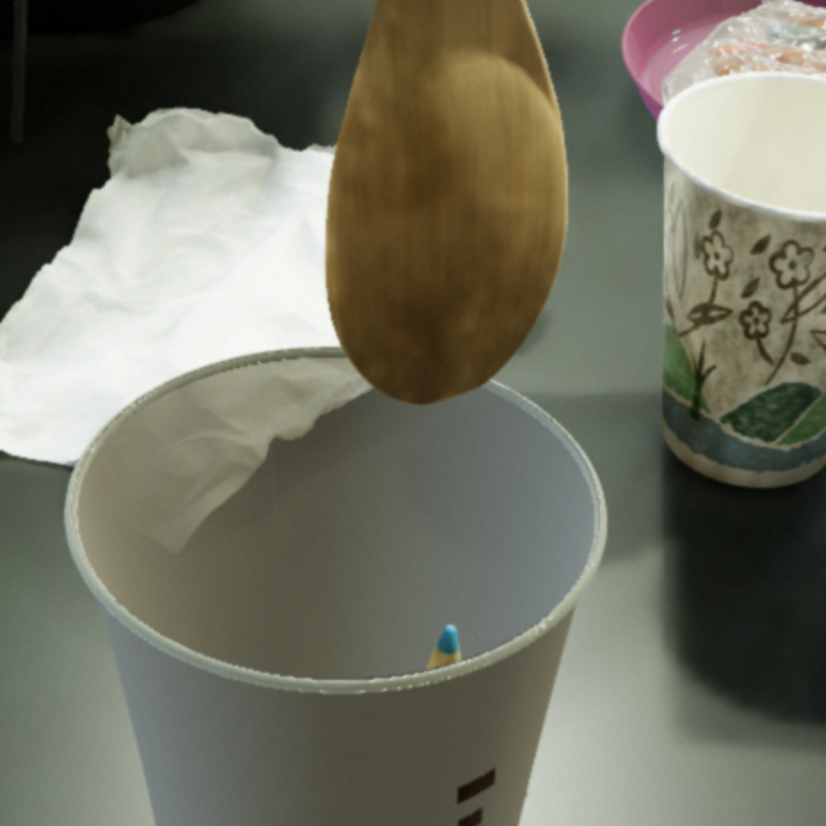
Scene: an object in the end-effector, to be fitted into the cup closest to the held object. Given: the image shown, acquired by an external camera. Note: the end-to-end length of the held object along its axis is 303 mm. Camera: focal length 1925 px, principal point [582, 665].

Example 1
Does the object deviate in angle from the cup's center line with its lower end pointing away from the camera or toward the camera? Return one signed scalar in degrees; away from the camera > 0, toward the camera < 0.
1.5
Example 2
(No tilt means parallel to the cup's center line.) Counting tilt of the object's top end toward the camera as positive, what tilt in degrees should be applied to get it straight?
-1.5°
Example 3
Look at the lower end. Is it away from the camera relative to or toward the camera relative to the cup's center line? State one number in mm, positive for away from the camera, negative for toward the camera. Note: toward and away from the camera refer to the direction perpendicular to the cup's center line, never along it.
30
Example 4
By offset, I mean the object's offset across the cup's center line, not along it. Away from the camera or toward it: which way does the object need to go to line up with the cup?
toward
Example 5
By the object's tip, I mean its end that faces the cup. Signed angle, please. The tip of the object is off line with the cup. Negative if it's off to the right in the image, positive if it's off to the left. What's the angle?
-3.9°
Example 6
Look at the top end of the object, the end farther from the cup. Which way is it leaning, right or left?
Left
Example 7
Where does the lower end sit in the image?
[445, 393]
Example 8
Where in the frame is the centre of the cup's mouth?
[340, 498]
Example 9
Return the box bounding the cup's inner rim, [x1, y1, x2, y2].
[78, 350, 596, 677]
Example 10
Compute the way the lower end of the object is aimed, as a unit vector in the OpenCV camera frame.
[-0.03, 0.70, 0.71]
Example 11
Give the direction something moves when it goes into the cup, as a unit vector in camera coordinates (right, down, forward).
[-0.09, 0.72, 0.69]
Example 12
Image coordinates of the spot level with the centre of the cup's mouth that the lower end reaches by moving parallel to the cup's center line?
[444, 405]
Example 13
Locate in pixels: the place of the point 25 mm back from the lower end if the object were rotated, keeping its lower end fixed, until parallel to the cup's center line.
[451, 283]
